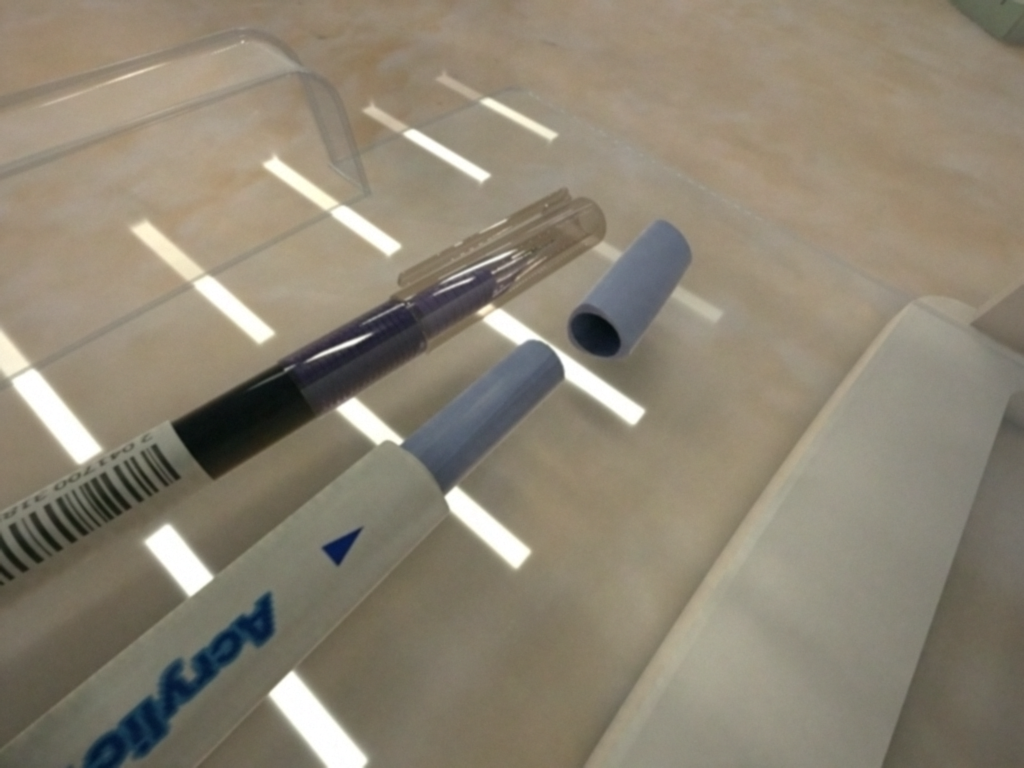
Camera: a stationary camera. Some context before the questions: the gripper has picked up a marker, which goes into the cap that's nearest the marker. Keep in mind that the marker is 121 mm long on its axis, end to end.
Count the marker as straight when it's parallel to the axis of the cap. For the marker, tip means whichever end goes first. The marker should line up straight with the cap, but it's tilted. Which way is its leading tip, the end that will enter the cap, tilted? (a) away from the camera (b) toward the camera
a

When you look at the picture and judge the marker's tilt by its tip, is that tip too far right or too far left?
The tip is too far right.

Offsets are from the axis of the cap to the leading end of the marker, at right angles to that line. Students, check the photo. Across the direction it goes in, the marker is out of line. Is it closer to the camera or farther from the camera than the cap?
Closer

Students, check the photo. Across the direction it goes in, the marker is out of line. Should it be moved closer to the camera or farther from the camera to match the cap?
Farther

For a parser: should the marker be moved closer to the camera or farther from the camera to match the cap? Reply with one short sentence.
It should be moved farther from the camera.

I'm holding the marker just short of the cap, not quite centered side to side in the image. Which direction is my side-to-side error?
Leftward.

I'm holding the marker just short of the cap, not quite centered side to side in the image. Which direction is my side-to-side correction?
Rightward.
